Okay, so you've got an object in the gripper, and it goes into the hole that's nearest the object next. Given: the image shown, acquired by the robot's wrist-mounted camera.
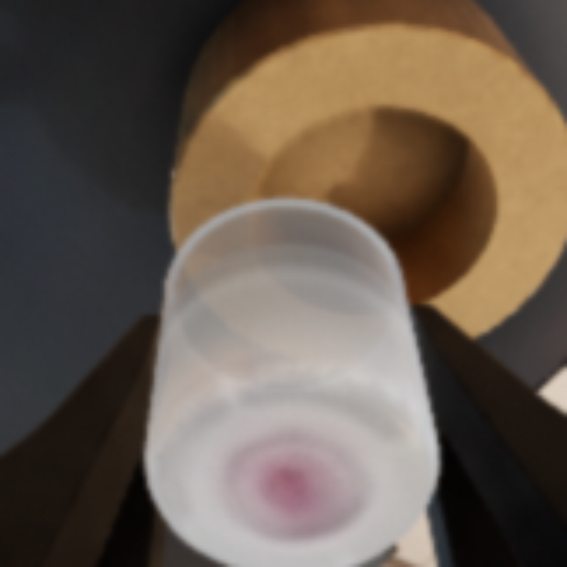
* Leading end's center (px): (284, 302)
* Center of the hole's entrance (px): (372, 218)
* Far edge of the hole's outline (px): (383, 314)
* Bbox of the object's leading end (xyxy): [164, 197, 404, 395]
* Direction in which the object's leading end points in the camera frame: [0.02, -0.44, 0.90]
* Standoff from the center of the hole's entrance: 13.4 mm
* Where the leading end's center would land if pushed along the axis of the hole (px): (280, 249)
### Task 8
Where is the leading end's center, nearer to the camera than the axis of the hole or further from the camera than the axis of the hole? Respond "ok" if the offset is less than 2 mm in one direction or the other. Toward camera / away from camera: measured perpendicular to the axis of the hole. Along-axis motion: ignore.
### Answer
Further
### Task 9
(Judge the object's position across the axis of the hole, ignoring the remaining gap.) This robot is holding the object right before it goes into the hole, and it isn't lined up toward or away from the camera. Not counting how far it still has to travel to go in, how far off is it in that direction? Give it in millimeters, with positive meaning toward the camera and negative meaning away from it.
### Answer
-3.5 mm
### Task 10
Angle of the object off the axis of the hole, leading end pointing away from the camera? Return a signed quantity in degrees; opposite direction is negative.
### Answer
4
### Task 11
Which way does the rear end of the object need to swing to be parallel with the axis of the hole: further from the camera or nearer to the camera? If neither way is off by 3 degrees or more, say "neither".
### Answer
Further
